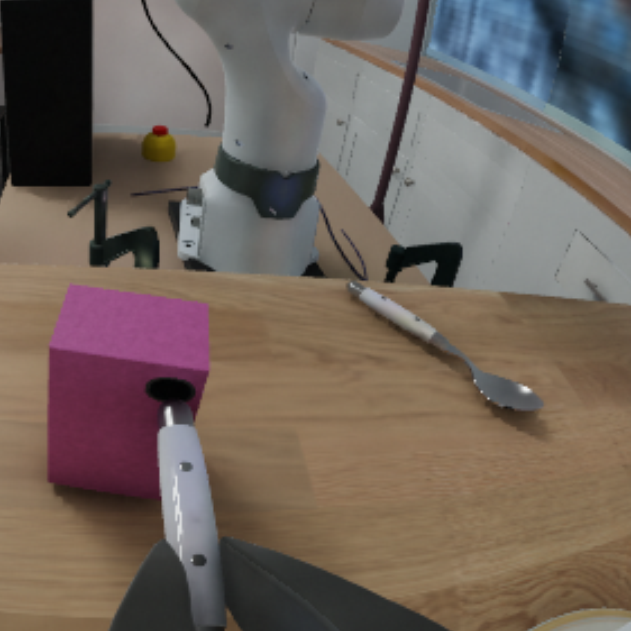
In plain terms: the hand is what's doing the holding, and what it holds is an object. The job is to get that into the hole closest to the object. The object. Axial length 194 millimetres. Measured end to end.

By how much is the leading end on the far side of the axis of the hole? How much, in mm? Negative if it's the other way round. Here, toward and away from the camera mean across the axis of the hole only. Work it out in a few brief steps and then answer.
Leading end at (172, 401), hole at (170, 390)
Gap along the axis ≈ 0.7 mm
Pushed straight in, it lands at (172, 399)
Its miss has a component of 9.2 px away from the camera
Scale that way ≈ 1.97 px/mm
Offset = 9.2 / 1.97 = 4.7 mm
=> +4.7
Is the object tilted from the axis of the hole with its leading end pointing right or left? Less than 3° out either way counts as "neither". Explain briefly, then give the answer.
Leading end at (172, 401)
50 mm back along its center line: (189, 520)
If it were straight, that would be at (163, 521)
The difference has a component of 26.1 px right
At about 3.38 px/mm, that's 26.1 / 3.38 = 7.7 mm
Its rear end leans asin(7.7 / 50) = 9° that way, so its leading end points left
=> Left
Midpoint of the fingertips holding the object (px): (193, 567)
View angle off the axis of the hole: 45°
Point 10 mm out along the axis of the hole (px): (168, 411)
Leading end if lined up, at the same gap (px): (170, 391)
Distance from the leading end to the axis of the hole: 4.8 mm
